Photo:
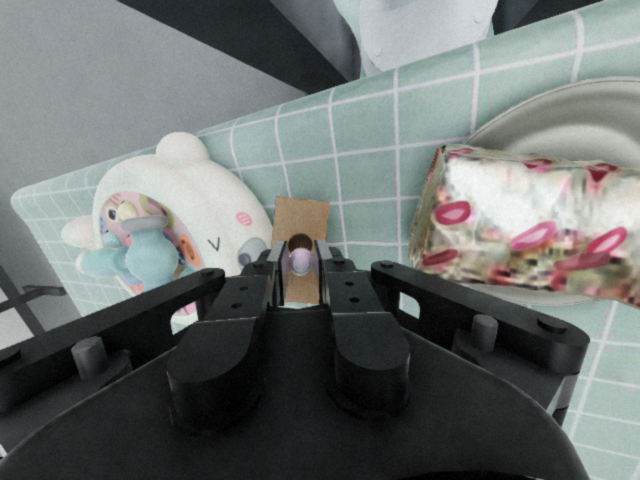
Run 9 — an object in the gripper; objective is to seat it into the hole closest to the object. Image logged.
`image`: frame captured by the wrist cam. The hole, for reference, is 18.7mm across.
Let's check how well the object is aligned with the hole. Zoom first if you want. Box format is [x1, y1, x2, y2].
[250, 200, 350, 300]
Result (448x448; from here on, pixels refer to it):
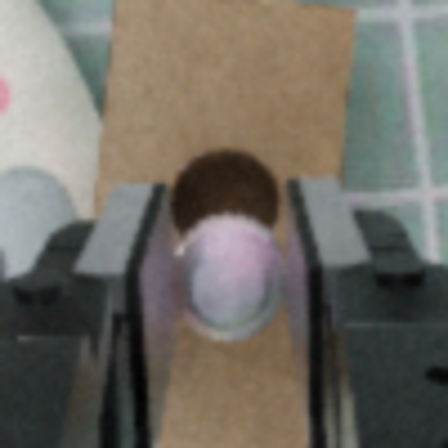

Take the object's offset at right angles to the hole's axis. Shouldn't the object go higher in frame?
Yes

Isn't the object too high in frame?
No

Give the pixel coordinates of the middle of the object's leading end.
(229, 268)

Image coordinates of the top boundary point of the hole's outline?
(225, 149)

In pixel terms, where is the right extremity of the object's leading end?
(286, 268)

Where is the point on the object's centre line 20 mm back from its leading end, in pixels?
(228, 284)

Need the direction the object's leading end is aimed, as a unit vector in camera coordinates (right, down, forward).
[-0.08, -0.01, 1.00]

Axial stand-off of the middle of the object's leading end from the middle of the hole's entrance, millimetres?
Unclear from nearly end-on: about 11 to 29 mm. A side view would help.

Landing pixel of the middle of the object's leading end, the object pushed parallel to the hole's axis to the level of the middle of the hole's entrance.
(228, 257)
